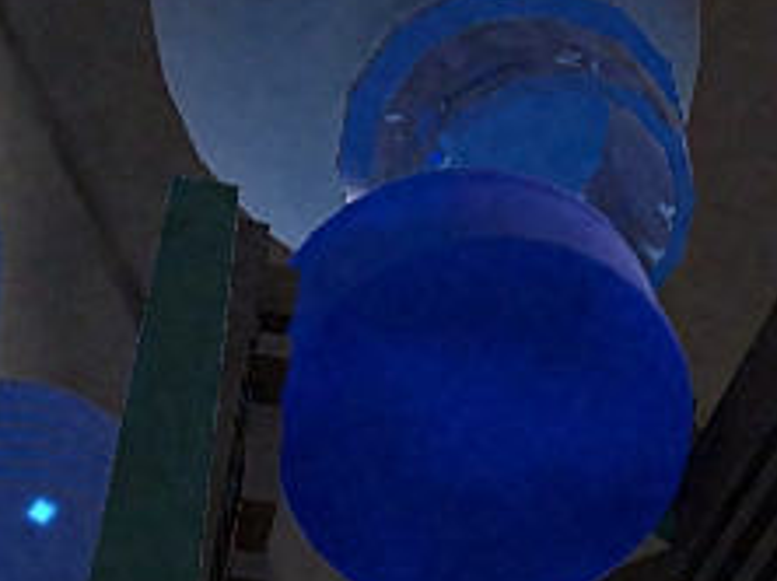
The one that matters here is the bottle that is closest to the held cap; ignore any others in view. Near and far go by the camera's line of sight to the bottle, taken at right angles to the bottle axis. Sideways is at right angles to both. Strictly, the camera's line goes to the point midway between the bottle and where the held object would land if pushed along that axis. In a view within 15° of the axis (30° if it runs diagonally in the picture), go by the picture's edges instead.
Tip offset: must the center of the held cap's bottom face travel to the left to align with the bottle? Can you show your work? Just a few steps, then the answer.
Leading end at (457, 359), bottle at (552, 213)
Gap along the axis ≈ 25.4 mm
Pushed straight on, it lands at (403, 235)
Its miss has a component of 142.5 px to the left
Scale that way ≈ 12.2 px/mm
Offset = 142.5 / 12.2 = 11.7 mm
Answer: No
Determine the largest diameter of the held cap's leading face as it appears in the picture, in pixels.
409
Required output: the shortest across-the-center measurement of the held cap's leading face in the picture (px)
363
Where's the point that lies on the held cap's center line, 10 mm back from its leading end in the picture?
(481, 422)
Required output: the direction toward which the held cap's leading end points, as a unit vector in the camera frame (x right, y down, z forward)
[-0.11, -0.44, 0.89]
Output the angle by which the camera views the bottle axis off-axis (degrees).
24
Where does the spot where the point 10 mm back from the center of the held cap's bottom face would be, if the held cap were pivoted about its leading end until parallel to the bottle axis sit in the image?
(483, 419)
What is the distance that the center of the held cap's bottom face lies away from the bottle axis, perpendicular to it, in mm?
12.6
